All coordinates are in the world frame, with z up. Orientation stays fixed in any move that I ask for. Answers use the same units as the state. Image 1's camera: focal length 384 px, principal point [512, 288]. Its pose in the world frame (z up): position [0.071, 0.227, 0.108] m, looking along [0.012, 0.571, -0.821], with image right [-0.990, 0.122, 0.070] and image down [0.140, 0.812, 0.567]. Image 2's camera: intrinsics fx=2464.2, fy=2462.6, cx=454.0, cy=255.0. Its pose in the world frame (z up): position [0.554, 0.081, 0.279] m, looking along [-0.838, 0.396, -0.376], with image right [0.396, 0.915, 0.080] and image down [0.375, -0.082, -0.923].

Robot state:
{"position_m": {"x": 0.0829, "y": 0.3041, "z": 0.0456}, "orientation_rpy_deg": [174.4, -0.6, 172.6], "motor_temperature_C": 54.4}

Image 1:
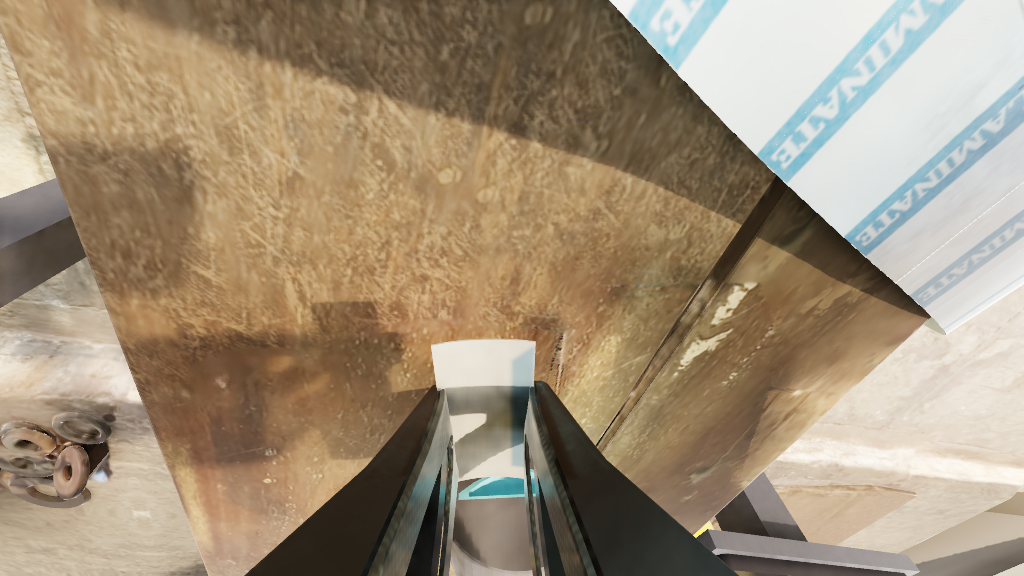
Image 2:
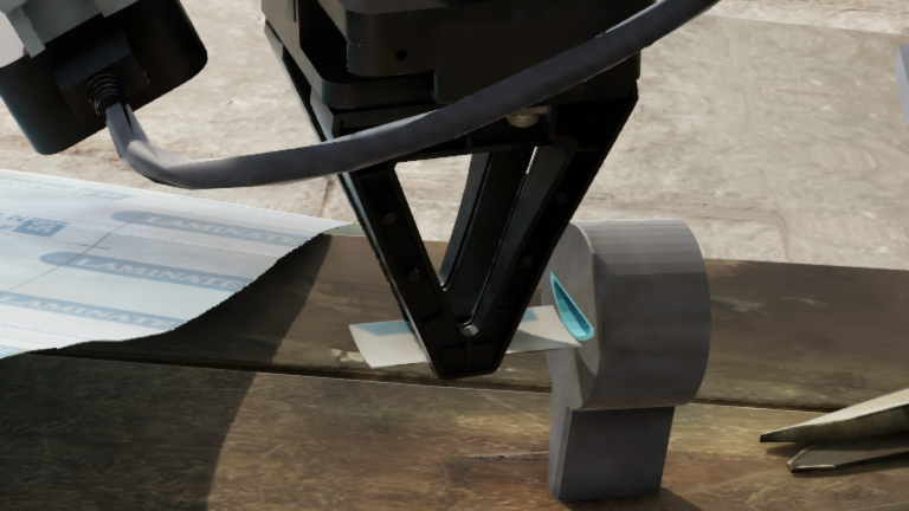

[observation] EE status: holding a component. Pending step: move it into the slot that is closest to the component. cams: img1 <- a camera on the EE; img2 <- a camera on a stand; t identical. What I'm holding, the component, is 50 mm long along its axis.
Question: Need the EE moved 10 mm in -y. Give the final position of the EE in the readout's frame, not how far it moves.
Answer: {"x": 0.0829, "y": 0.2941, "z": 0.0456}
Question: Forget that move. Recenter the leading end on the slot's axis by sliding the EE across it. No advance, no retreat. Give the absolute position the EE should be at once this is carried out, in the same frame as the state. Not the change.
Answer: {"x": 0.0752, "y": 0.3052, "z": 0.0453}
